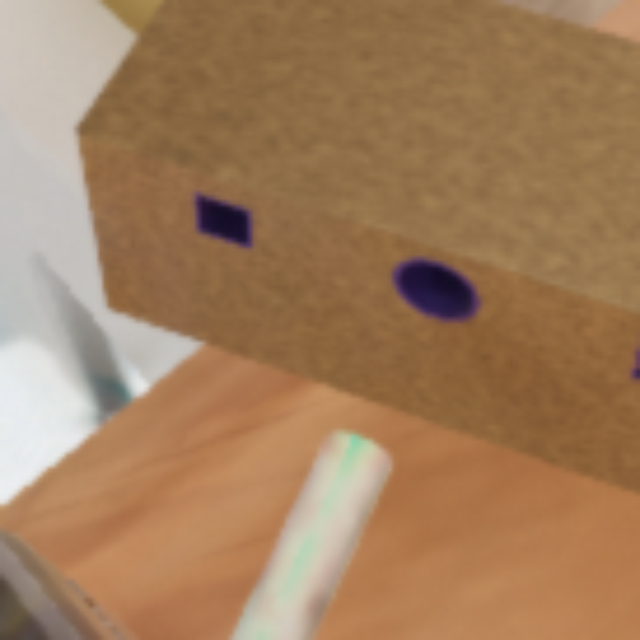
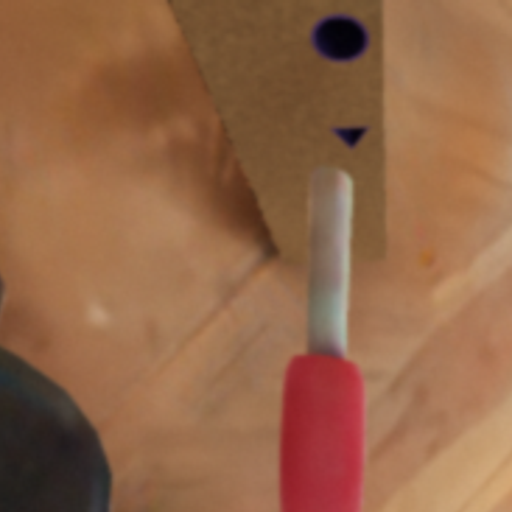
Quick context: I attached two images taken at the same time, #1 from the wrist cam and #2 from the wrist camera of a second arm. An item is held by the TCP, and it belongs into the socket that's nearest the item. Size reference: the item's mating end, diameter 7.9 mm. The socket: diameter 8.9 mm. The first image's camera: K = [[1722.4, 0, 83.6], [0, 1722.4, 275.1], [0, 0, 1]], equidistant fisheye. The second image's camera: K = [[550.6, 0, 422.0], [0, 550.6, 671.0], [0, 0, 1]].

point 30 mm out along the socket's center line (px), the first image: (331, 506)
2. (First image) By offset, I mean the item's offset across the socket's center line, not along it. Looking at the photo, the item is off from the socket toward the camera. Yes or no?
No
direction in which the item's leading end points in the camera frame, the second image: [0.08, -0.96, -0.27]
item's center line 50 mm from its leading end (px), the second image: (322, 463)
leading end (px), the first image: (360, 449)
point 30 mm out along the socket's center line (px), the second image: (356, 240)
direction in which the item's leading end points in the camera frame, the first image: [0.45, -0.80, 0.39]
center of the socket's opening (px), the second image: (340, 39)
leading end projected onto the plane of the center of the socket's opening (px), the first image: (428, 308)
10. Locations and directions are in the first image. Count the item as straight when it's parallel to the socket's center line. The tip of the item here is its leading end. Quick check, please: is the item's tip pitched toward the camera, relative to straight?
Yes
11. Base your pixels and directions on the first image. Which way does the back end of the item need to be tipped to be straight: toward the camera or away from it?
The back end needs to be tipped toward the camera.
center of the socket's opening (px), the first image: (435, 290)
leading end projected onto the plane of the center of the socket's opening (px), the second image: (318, 36)
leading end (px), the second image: (331, 178)
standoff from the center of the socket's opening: 20.4 mm
